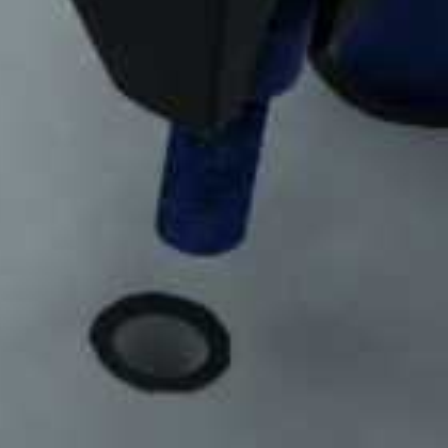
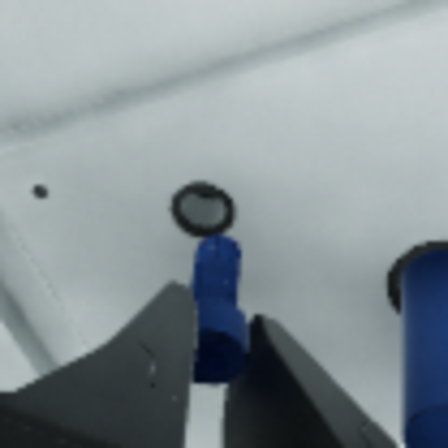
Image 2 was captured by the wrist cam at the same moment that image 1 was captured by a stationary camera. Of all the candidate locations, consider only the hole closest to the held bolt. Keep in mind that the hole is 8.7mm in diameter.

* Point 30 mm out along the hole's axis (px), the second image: (178, 314)
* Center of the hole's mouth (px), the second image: (203, 210)
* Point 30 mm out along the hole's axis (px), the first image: (204, 108)
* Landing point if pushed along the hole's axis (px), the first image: (184, 312)
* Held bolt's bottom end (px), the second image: (218, 252)
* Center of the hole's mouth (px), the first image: (161, 342)
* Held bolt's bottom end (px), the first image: (199, 229)
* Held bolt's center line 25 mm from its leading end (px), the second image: (209, 344)

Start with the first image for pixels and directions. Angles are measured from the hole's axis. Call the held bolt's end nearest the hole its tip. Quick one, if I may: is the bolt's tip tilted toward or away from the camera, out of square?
Toward

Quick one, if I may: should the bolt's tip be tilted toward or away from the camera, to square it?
Away
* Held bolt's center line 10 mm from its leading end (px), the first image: (214, 146)
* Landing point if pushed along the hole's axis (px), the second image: (226, 216)

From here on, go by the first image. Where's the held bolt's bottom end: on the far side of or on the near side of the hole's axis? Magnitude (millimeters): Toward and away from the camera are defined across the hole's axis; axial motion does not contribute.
Far side, 4.3 mm

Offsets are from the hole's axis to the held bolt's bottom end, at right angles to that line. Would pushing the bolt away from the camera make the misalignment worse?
Yes
